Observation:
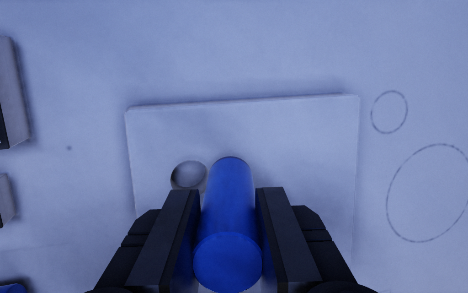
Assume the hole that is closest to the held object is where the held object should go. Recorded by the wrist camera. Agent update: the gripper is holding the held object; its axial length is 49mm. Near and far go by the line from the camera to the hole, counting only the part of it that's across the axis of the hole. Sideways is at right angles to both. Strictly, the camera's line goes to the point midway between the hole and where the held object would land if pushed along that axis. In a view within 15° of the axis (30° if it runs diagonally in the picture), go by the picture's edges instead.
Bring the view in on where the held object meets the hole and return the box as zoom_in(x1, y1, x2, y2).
zoom_in(110, 50, 350, 290)
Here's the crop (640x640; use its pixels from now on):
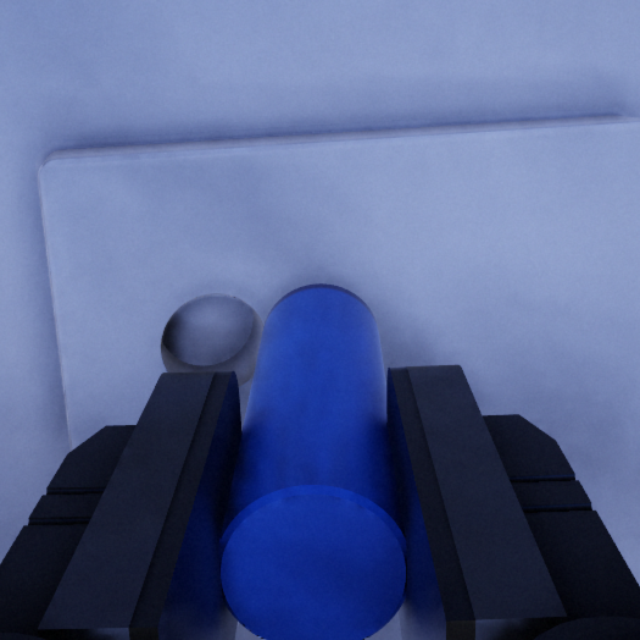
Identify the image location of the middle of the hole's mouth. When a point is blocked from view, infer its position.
[214, 345]
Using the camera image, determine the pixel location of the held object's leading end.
[320, 337]
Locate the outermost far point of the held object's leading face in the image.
[344, 386]
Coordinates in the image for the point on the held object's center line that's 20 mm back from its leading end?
[319, 405]
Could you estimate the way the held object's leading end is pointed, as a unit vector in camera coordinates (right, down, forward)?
[0.00, -0.29, 0.96]
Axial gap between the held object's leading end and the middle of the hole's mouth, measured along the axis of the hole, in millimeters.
21 mm
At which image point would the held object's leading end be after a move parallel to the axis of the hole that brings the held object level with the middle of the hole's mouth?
[290, 297]
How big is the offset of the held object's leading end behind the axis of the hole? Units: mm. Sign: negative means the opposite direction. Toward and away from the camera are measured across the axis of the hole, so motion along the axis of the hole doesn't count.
-1
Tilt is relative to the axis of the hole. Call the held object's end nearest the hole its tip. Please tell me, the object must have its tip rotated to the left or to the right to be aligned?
To the left.
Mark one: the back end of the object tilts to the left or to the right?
left
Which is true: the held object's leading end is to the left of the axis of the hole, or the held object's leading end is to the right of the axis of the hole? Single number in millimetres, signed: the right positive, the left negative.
14
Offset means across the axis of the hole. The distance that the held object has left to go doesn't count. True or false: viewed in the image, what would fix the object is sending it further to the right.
False
